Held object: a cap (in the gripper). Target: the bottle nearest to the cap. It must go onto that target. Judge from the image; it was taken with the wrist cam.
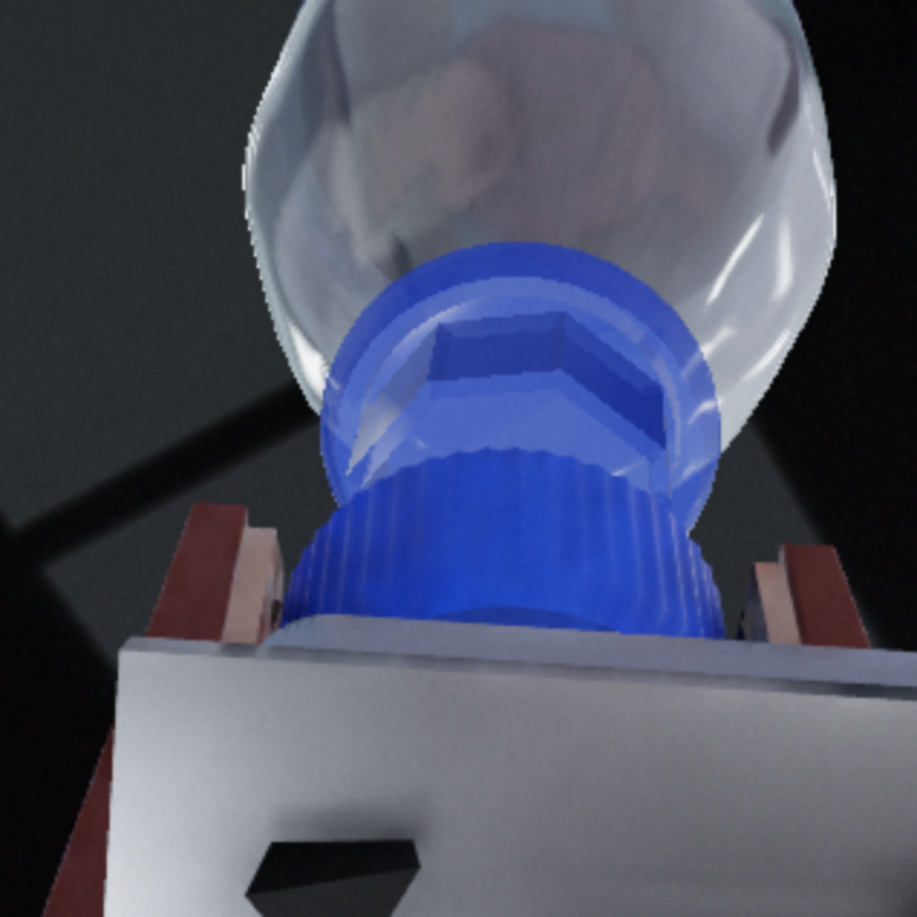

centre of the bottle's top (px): (512, 523)
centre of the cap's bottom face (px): (502, 638)
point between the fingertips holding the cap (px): (502, 680)
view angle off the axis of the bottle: 25.4°
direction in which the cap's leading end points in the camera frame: [-0.03, -0.52, 0.85]
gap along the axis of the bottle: 12.0 mm
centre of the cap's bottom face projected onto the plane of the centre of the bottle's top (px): (509, 560)
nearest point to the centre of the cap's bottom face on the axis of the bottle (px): (505, 599)
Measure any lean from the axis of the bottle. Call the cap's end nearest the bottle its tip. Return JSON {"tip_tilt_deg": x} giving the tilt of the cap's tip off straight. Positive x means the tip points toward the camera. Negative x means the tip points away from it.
{"tip_tilt_deg": 6.5}
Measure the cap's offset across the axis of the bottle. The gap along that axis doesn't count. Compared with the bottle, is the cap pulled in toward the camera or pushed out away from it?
Pushed out
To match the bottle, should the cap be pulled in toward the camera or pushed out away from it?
Pulled in
